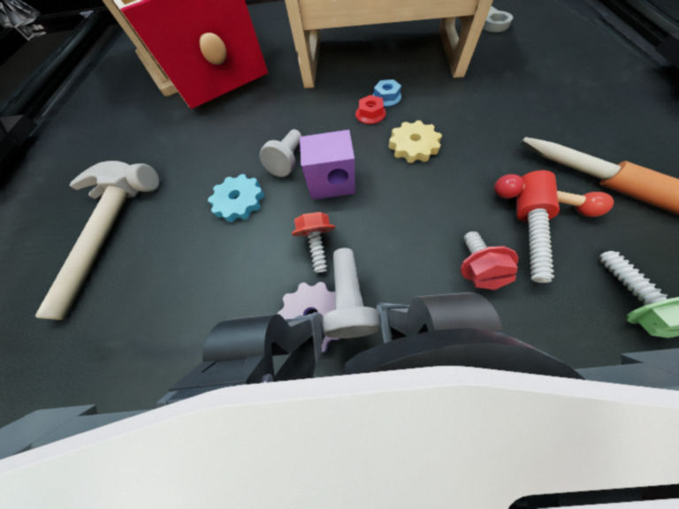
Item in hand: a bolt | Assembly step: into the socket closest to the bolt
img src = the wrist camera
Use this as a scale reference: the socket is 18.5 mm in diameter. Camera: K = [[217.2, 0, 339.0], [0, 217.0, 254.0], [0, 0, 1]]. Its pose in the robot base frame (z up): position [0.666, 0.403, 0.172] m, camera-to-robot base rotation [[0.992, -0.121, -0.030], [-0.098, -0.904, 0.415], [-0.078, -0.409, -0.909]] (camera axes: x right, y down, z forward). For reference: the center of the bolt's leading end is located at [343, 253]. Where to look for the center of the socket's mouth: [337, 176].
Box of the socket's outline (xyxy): [327, 168, 348, 184]
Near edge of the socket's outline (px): [337, 168]
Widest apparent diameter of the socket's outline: 21 px
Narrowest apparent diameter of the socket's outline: 15 px
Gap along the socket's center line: 76 mm
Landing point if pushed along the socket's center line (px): [333, 173]
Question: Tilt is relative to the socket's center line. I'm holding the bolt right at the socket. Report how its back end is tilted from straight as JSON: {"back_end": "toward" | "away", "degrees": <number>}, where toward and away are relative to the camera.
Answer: {"back_end": "toward", "degrees": 7}
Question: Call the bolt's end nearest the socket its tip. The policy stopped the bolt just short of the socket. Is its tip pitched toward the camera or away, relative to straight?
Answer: Its tip is pitched away from the camera.
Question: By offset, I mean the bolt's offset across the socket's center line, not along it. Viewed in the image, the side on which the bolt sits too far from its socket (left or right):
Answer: Left
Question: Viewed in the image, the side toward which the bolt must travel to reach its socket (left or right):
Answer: Right
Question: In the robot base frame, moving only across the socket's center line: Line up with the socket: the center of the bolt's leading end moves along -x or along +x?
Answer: +x
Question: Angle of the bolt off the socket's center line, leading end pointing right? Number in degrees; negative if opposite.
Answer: 0
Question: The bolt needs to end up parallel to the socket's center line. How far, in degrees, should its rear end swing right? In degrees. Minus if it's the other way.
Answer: 0
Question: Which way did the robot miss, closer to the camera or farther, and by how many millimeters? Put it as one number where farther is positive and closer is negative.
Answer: -4 mm
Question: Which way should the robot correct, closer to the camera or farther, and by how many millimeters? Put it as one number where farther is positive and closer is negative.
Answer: +4 mm
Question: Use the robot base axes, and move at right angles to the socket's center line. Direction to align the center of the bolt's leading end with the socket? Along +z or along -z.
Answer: -z
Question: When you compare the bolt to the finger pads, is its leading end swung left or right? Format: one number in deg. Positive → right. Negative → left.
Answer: -1
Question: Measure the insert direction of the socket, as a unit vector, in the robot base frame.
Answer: [-0.01, 1.00, 0.00]
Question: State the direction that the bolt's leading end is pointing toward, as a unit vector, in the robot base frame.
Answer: [0.00, 0.99, -0.12]
